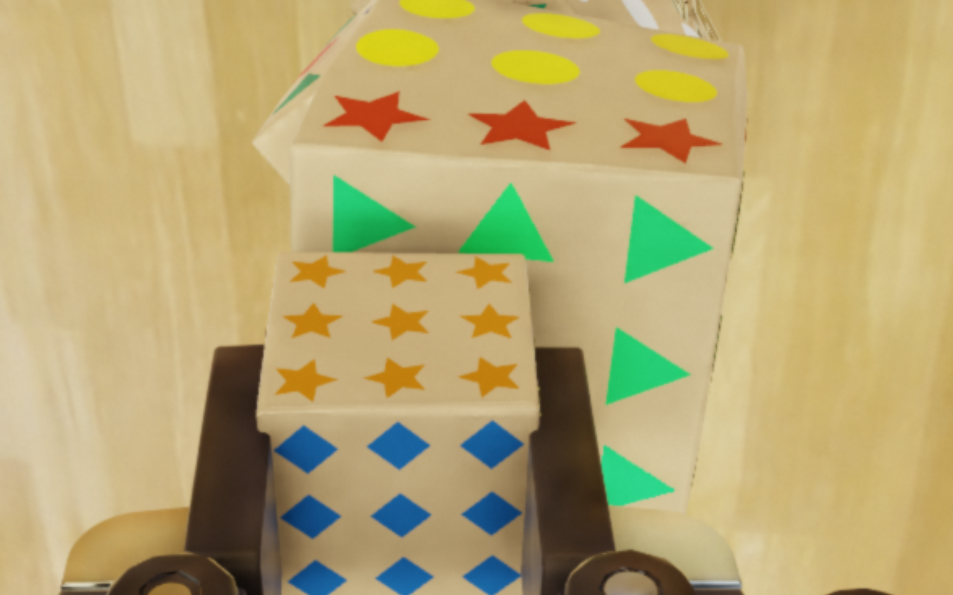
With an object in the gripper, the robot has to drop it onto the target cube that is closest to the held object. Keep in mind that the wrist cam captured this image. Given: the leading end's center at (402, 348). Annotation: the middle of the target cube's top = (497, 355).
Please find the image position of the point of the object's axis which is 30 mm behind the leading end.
(401, 513)
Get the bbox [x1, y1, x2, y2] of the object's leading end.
[276, 248, 525, 439]
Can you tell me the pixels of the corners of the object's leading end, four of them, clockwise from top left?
(276, 249), (525, 248), (516, 437), (289, 439)
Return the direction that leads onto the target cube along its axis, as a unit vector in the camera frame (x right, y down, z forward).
[0.13, -0.53, 0.83]
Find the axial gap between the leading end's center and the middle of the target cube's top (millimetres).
6 mm
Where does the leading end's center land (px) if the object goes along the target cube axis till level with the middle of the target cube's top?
(410, 322)
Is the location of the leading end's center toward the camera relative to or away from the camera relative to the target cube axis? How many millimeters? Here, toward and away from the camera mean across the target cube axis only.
toward, 2 mm
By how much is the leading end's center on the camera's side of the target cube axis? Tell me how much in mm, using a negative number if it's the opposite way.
2
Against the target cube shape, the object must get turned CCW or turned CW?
CW
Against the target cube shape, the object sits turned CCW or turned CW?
CCW
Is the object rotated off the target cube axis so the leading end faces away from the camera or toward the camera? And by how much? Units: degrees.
toward, 2.7°
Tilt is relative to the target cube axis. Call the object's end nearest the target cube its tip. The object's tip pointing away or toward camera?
toward
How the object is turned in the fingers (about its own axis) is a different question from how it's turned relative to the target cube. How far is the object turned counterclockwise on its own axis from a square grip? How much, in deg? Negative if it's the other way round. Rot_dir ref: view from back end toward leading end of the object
0.3
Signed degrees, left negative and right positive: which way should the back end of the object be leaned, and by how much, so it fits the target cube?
-10.2°
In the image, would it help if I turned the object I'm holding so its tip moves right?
Yes
